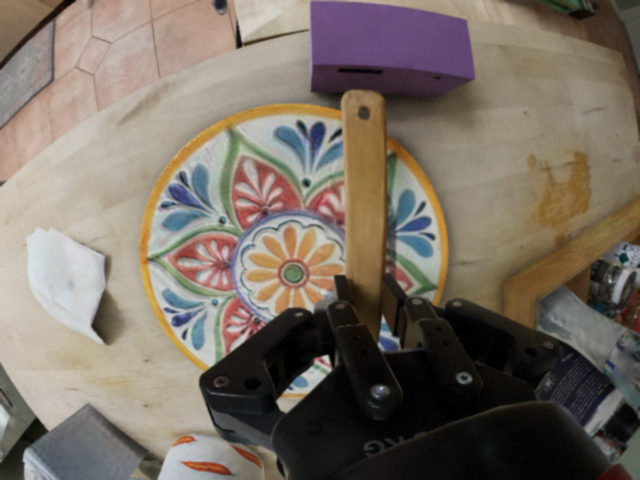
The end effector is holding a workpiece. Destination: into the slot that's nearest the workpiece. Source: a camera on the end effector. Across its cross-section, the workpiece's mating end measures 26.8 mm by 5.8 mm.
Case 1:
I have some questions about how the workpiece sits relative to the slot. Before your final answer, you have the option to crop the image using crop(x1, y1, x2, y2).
crop(260, 10, 510, 260)
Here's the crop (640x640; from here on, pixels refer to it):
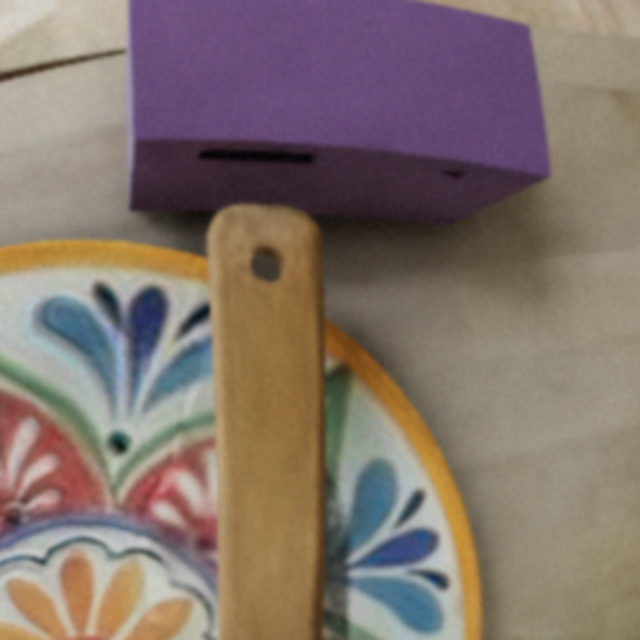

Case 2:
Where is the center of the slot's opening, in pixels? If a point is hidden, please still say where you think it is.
(258, 156)

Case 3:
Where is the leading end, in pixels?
(263, 209)

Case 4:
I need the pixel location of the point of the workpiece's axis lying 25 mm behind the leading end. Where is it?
(266, 307)

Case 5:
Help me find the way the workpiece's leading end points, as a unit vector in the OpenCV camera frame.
[0.00, -0.99, -0.10]

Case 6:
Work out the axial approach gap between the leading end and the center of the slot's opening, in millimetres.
14.9 mm

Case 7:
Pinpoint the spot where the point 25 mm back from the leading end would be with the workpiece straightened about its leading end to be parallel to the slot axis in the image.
(267, 310)

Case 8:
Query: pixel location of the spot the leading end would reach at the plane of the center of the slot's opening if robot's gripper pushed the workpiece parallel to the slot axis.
(259, 152)

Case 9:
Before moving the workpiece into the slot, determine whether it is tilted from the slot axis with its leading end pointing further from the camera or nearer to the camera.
Further

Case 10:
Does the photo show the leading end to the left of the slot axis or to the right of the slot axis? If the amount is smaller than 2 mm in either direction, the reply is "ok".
ok

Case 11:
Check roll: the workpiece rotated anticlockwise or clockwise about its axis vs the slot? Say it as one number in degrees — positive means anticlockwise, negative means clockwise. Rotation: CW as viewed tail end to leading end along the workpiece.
2

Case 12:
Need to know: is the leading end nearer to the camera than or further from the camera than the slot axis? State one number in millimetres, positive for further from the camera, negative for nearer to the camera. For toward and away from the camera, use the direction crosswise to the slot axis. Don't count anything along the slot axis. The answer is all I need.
-2.7
